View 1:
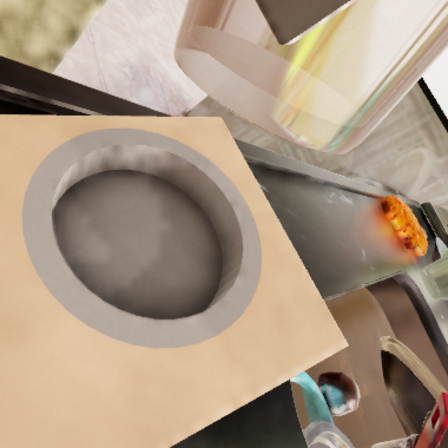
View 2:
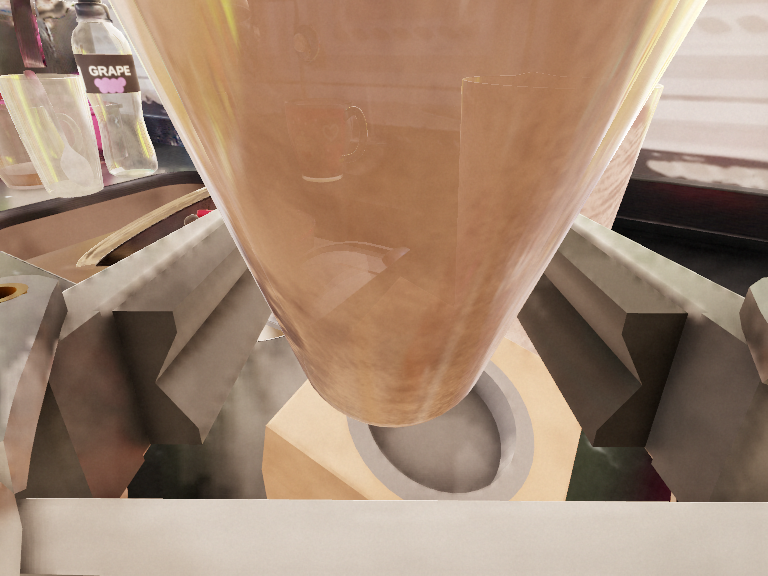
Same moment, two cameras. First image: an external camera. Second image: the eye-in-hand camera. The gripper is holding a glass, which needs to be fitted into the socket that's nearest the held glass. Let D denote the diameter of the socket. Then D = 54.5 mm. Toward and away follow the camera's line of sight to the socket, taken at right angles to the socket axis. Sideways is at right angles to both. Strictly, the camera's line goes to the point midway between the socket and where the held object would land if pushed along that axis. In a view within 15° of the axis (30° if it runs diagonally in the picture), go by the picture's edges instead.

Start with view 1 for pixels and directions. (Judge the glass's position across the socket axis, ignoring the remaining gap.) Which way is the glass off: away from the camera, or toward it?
away
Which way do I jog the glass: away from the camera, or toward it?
toward
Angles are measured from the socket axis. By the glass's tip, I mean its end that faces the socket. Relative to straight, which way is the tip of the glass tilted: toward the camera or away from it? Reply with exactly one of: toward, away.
toward
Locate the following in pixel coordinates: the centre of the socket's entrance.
x=157, y=220
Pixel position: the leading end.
x=264, y=98
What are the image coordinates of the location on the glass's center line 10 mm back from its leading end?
x=285, y=60
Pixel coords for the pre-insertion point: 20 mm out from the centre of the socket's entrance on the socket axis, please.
x=186, y=177
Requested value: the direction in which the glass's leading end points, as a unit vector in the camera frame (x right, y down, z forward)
[-0.40, 0.73, 0.55]
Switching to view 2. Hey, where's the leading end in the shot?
x=392, y=340
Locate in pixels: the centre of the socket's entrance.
x=441, y=410
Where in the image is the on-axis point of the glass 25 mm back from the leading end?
x=393, y=288
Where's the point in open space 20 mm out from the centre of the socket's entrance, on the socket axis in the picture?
x=462, y=379
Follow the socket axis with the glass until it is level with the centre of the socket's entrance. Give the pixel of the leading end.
x=367, y=400
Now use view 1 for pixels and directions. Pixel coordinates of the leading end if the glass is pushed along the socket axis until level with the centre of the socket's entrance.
x=205, y=176
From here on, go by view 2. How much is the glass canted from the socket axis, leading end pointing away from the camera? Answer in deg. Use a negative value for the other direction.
14
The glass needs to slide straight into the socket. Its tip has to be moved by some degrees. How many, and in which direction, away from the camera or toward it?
14 degrees, toward the camera.
